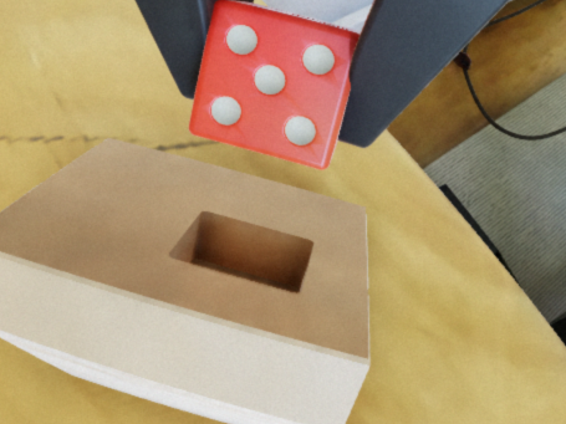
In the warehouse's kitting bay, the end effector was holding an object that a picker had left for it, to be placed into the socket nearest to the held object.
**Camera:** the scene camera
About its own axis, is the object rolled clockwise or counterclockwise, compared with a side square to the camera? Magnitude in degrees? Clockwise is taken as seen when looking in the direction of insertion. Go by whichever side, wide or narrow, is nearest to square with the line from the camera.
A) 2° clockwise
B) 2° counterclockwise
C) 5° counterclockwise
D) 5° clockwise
D
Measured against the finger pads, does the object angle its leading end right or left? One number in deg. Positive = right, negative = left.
0
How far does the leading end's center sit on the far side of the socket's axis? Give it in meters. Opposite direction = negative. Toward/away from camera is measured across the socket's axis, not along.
-0.0105
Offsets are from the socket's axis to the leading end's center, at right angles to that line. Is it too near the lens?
Yes
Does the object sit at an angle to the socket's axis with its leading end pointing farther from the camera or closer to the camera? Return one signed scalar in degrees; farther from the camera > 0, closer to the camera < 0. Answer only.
-2
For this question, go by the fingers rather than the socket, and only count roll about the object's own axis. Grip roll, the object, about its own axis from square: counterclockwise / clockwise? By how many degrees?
Counterclockwise, 4°
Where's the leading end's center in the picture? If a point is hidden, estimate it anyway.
[267, 139]
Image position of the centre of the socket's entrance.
[246, 248]
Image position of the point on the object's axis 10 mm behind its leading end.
[289, 56]
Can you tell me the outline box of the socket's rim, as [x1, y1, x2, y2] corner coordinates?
[167, 209, 314, 295]
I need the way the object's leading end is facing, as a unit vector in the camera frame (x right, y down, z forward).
[-0.24, 0.87, 0.43]
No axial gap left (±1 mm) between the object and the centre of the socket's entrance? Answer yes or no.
No
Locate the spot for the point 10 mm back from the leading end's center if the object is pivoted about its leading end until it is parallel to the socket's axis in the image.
[289, 56]
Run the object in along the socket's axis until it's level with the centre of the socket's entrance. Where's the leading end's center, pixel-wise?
[232, 282]
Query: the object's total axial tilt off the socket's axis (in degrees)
2°
